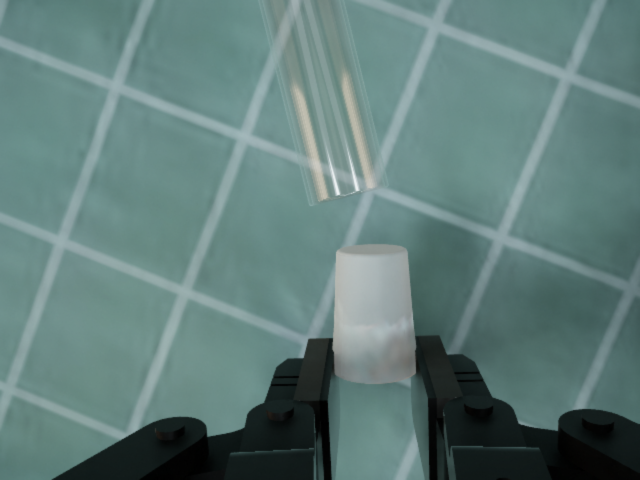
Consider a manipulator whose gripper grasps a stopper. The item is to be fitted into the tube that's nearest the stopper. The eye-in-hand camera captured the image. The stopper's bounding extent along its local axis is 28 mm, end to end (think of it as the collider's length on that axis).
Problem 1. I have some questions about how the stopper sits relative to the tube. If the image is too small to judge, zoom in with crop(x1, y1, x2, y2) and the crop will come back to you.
crop(190, 100, 520, 430)
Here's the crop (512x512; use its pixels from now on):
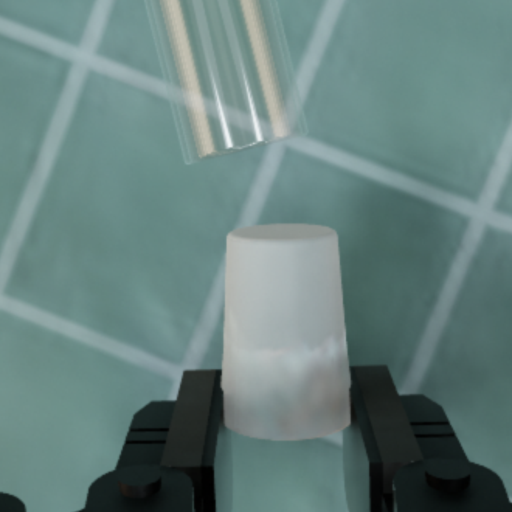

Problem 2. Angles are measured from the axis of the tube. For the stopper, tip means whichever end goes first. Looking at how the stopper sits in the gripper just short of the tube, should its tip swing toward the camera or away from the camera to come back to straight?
Its tip should swing 4° away from the camera.

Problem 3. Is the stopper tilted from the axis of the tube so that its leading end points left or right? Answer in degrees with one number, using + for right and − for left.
+12

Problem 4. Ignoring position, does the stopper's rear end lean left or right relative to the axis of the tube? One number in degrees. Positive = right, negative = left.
-12

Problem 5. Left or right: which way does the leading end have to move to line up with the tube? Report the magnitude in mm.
2 mm left

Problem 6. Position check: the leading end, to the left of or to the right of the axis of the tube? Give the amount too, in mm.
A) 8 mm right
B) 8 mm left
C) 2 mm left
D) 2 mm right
D
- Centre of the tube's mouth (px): (246, 148)
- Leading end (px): (281, 230)
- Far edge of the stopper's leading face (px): (280, 222)
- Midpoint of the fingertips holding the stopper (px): (287, 444)
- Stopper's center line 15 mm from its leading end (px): (284, 332)
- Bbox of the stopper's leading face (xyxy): [226, 222, 337, 239]
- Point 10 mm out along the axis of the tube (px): (262, 211)
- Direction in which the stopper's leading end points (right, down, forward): [-0.04, -0.99, -0.13]
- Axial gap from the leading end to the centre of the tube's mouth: 13 mm
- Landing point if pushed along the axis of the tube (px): (260, 145)
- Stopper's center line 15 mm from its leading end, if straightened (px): (306, 330)
